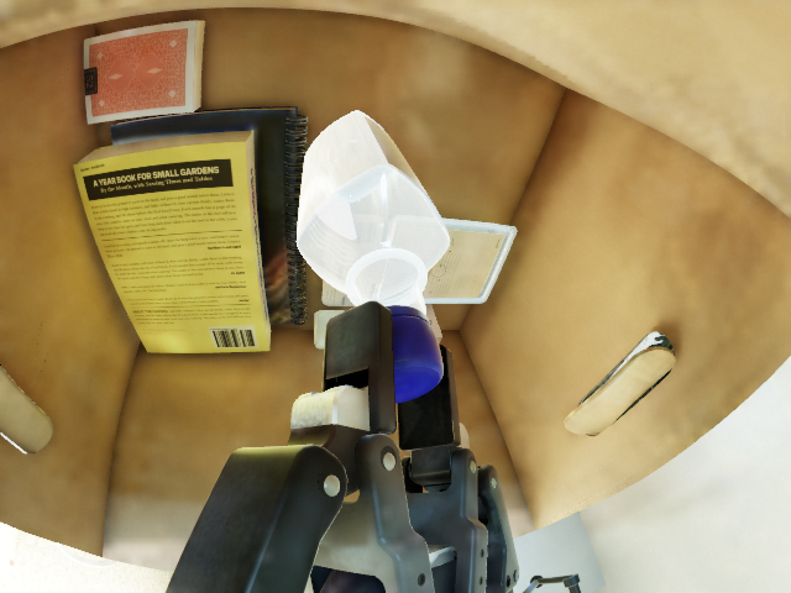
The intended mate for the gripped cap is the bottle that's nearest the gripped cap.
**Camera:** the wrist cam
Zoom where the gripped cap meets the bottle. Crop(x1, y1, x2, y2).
crop(310, 250, 450, 390)
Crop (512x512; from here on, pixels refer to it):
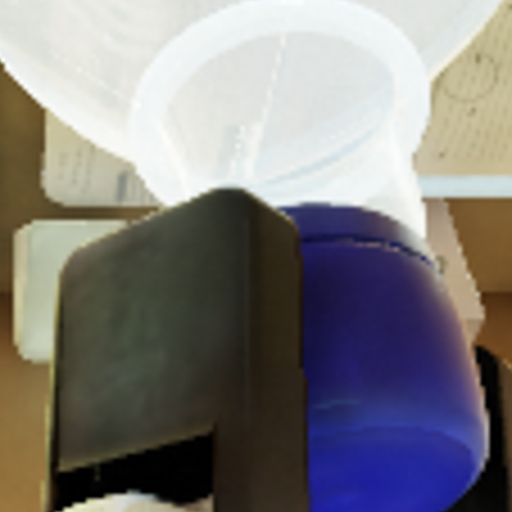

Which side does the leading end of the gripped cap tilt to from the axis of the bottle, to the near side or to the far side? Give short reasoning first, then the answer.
If it were straight, the gripped cap would be seen about 50° from end-on
It's seen about 56° from end-on
Its rear end leans 56 - 50 = 6° to the far side, so its leading end points to the near side
Answer: near side

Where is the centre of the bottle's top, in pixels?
[315, 243]

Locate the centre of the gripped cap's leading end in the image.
[282, 298]

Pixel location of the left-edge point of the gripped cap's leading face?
[130, 336]

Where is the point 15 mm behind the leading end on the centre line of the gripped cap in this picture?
[315, 431]

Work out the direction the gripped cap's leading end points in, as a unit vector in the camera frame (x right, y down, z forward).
[-0.21, -0.74, 0.64]

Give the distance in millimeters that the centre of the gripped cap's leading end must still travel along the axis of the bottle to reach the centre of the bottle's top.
5.3 mm

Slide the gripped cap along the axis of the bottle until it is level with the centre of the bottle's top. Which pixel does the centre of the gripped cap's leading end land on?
[272, 258]
